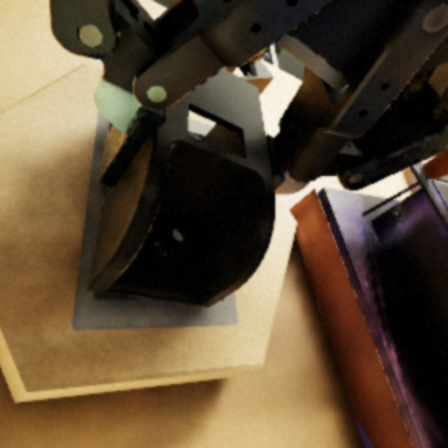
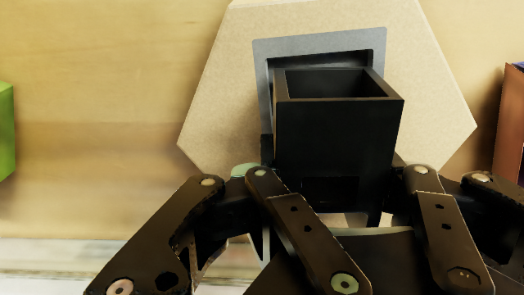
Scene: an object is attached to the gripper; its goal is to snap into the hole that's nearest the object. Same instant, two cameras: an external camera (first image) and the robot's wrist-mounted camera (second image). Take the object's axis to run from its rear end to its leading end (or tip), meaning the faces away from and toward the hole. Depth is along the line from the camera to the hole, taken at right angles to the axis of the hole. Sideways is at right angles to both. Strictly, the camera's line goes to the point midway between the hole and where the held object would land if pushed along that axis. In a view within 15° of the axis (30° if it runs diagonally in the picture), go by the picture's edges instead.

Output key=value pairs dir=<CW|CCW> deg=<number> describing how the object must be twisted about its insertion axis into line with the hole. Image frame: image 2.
dir=CCW deg=5.3

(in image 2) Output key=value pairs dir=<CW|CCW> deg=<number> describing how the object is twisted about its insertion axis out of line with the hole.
dir=CW deg=5.3

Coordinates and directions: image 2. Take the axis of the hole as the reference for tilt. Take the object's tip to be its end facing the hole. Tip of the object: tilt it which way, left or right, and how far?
4.1° to the right

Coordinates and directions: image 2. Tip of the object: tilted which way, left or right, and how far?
4.1° to the left

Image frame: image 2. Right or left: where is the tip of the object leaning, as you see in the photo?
left

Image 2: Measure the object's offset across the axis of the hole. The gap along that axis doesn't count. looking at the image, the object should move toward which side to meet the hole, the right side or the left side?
the right side

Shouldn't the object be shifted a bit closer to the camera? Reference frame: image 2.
Yes
